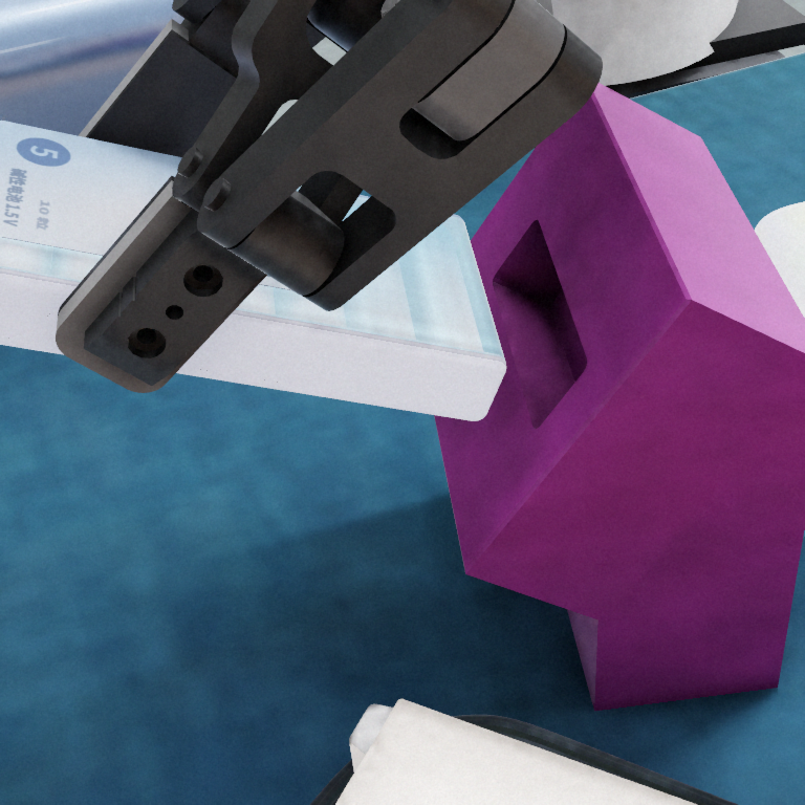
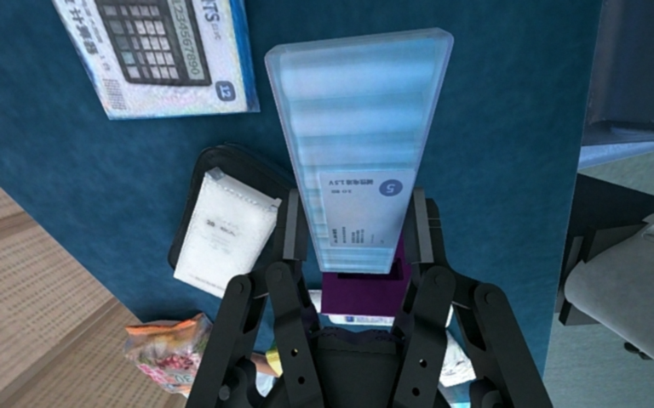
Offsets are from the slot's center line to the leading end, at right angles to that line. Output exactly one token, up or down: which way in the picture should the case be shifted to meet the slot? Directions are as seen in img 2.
up
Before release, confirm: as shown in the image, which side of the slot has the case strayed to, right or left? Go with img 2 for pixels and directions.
Left
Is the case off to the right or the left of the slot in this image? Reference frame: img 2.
The left
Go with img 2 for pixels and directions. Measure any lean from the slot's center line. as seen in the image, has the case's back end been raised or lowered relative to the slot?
it's been raised.
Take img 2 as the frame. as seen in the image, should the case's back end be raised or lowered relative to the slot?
it should be lowered.
